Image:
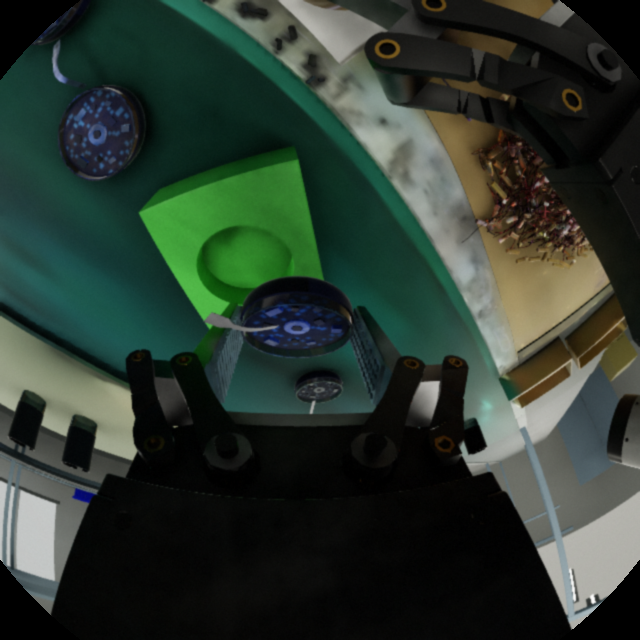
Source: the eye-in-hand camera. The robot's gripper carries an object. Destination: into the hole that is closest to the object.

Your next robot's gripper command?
Tilt the object's back end 4.1 degrees right and 11.6 degrees towards the camera, pivoting on its leading end. Move the object 33.6 mm left and 3.6 mm towards the camera. Then slide it straight in.
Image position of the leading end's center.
[297, 306]
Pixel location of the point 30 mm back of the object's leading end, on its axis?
[296, 351]
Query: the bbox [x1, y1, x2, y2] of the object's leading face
[248, 273, 346, 330]
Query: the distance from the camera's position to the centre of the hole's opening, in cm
18.9 cm
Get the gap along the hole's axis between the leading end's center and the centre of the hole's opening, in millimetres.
32.3 mm
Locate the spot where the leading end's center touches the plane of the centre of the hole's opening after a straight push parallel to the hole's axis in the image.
[293, 273]
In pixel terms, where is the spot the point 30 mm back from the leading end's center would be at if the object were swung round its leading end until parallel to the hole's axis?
[301, 345]
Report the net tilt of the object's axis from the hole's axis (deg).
12.3 degrees
